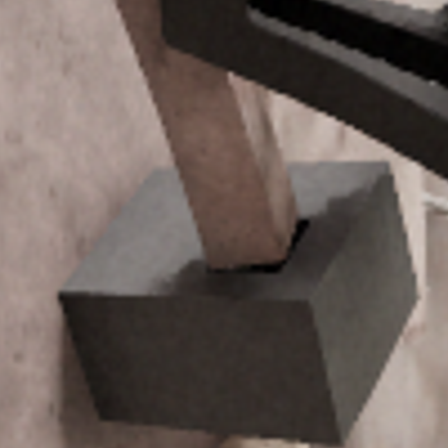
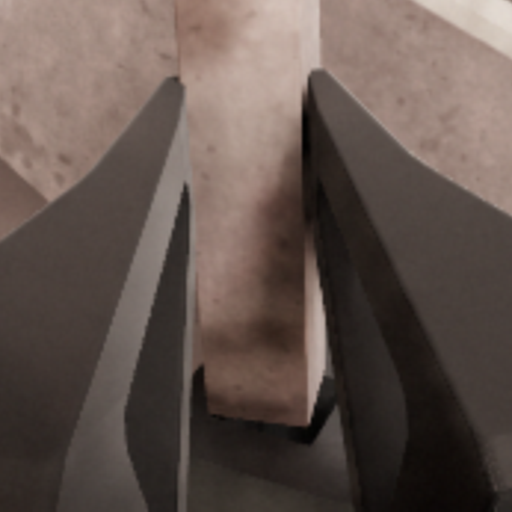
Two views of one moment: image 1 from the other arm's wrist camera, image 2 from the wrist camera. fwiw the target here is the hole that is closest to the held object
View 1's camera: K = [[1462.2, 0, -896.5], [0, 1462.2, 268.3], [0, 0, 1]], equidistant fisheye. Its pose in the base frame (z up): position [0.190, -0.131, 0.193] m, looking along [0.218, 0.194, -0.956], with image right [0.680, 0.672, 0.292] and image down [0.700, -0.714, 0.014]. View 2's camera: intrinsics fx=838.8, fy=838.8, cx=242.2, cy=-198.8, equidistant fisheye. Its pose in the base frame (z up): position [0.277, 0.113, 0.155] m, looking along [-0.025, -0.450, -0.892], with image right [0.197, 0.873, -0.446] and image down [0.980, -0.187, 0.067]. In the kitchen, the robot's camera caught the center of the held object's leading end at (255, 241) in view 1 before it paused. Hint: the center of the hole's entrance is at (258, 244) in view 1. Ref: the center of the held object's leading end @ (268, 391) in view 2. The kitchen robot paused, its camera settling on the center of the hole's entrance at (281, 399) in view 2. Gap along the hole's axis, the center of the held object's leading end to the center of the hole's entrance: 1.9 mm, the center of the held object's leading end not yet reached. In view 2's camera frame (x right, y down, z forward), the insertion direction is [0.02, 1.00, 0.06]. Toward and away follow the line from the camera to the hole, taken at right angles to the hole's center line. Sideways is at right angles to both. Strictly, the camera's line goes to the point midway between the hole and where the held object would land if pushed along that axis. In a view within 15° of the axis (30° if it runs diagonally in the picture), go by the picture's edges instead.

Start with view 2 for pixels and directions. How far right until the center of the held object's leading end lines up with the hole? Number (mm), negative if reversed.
2.1

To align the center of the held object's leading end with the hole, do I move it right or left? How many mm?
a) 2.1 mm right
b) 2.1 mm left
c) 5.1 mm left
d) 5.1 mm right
a

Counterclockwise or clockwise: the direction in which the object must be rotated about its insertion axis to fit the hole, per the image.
clockwise

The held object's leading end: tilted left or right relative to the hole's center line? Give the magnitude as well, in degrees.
1° right

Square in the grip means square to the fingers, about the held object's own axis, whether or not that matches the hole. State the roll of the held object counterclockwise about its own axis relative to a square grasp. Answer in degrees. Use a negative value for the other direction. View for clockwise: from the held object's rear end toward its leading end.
-15

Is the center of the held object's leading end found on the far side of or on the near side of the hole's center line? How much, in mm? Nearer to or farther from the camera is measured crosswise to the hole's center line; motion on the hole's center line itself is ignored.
0.2 mm to the far side
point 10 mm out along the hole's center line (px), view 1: (244, 196)
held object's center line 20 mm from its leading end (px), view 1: (225, 145)
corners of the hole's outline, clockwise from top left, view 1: (238, 218), (313, 217), (280, 273), (203, 271)
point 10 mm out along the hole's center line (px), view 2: (281, 357)
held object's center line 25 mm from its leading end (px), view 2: (263, 276)
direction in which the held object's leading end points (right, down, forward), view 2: [0.05, 1.00, 0.06]
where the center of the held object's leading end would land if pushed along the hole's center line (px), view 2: (268, 399)
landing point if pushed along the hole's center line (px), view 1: (258, 250)

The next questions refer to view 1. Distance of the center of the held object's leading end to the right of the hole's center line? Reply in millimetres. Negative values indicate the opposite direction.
-0.4

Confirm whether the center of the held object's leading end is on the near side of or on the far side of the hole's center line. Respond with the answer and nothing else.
near side
